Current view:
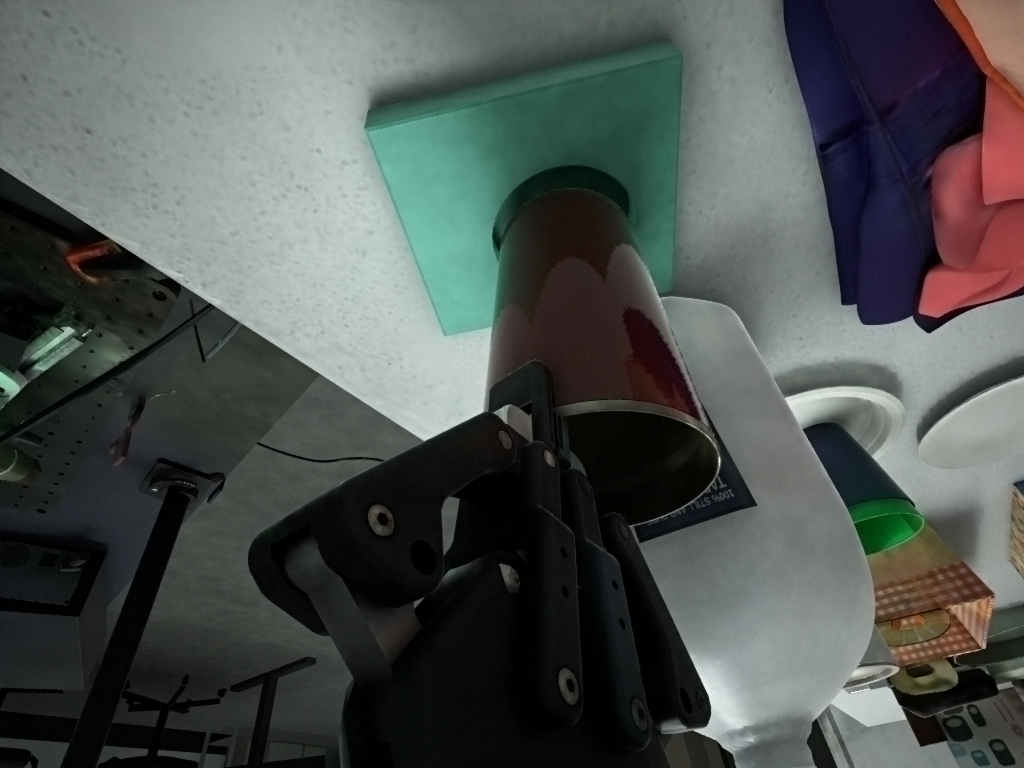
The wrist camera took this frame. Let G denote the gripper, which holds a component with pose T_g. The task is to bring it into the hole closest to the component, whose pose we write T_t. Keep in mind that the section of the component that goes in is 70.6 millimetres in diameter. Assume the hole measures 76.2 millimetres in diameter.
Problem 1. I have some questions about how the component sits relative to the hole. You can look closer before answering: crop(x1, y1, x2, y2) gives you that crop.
crop(400, 110, 870, 580)
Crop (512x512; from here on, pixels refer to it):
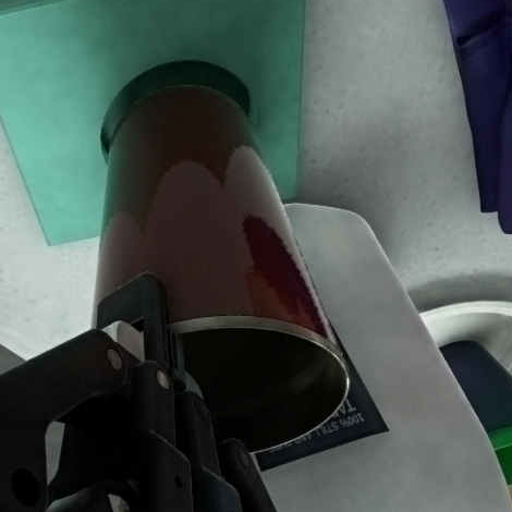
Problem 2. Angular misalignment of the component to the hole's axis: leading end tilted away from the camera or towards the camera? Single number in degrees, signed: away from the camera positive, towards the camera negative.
-1
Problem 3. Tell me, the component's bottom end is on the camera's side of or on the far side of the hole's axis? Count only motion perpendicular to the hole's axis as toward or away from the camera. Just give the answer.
far side
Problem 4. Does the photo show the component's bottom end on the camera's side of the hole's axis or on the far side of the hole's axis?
far side
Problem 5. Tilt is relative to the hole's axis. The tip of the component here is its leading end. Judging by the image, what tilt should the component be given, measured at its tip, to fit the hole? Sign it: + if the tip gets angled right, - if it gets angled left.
-5°
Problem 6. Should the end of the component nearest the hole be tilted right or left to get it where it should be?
left
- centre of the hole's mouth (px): (178, 136)
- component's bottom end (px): (180, 147)
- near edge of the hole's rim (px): (159, 65)
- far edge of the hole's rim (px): (195, 195)
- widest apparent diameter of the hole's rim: 160 px
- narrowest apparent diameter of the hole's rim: 134 px
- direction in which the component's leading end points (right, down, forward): [-0.02, -0.77, 0.63]
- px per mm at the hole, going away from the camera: 1.8
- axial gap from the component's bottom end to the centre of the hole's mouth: 4.7 mm
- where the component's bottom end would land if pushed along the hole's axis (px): (178, 142)
